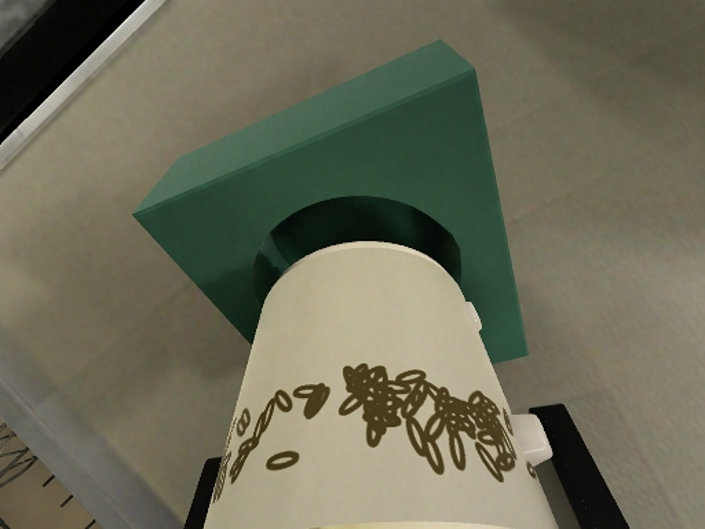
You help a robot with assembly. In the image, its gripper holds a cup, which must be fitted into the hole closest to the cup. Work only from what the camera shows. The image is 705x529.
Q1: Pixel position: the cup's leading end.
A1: [363, 311]
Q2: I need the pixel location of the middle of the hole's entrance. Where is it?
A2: [358, 287]
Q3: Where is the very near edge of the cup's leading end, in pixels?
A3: [359, 238]
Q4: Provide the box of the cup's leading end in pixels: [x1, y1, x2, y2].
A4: [270, 238, 455, 364]
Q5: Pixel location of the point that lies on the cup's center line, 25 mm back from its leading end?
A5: [367, 381]
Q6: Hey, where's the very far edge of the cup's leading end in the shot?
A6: [365, 364]
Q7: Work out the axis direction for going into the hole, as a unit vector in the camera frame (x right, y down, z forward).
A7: [-0.02, -0.63, 0.78]
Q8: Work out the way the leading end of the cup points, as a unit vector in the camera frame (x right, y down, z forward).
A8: [-0.03, -0.66, 0.75]
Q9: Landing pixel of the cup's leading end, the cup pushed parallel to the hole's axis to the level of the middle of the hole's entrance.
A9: [362, 298]
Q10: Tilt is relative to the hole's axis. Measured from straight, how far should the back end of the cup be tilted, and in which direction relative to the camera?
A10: 2°, toward the camera
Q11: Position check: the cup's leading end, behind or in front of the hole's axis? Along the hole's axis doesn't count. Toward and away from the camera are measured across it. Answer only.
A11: Behind
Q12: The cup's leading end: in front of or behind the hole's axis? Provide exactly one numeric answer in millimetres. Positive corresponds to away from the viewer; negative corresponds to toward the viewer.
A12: 5
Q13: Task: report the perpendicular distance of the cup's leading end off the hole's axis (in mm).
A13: 5
